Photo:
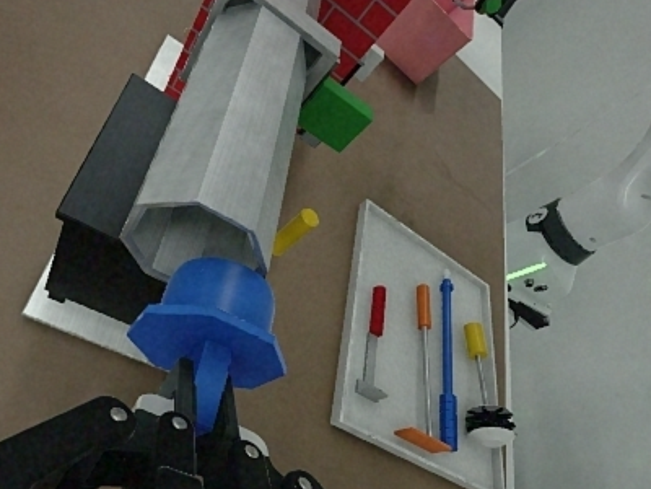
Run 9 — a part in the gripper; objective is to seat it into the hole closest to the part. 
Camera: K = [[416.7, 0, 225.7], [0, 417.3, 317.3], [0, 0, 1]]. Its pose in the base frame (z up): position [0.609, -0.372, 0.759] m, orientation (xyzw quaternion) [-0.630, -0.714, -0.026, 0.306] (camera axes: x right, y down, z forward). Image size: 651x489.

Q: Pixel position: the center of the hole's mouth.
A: (193, 255)
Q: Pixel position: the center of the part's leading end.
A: (223, 290)
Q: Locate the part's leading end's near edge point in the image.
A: (233, 260)
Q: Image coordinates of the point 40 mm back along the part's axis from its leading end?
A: (201, 371)
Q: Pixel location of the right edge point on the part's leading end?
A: (272, 305)
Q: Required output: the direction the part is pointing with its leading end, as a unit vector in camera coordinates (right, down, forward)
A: [0.22, -0.84, 0.50]
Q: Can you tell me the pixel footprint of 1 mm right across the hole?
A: 2.5
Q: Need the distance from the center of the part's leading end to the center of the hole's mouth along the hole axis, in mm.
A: 1.2 mm
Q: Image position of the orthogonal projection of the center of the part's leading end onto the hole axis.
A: (192, 257)
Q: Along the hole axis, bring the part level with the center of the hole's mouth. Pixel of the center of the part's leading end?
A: (223, 288)
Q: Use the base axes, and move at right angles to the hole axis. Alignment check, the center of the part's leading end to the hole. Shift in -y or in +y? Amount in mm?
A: -y, 20.3 mm
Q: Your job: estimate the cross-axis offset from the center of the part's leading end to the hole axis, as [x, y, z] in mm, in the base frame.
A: [-4.4, -20.3, 11.9]
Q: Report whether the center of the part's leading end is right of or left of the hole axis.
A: Right
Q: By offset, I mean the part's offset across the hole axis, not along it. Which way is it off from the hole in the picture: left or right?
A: Right
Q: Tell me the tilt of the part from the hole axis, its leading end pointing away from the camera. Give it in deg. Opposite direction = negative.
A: 1
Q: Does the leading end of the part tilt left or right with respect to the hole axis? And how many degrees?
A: Right, 1°
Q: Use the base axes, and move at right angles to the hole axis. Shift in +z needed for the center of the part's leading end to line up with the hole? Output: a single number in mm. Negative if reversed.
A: 11.9
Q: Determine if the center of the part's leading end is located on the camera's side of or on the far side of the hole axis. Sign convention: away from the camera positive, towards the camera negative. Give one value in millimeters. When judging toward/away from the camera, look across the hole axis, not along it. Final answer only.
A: 17.6
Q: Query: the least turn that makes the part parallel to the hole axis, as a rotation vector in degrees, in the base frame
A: [0, 1, 1]
